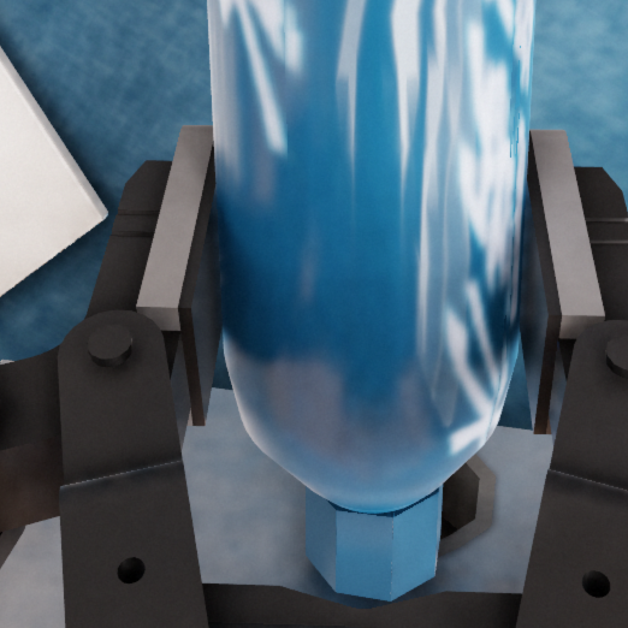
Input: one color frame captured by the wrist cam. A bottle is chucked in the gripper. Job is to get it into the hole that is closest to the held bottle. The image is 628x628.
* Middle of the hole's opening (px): (413, 488)
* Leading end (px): (373, 546)
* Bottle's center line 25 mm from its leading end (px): (374, 416)
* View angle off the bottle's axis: 45 degrees
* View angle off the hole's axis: 45 degrees
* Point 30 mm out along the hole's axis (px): (417, 346)
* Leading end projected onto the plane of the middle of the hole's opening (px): (373, 562)
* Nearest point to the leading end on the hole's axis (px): (413, 473)

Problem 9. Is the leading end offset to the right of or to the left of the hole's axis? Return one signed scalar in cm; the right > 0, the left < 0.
-0.62

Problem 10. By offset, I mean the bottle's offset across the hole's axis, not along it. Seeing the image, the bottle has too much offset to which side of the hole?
The left

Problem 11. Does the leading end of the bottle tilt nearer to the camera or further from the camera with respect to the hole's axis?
Nearer

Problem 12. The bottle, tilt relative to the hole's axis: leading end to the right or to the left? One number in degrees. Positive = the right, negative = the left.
0

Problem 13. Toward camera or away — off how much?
15.5 mm toward the camera.

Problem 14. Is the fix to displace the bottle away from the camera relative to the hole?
Yes
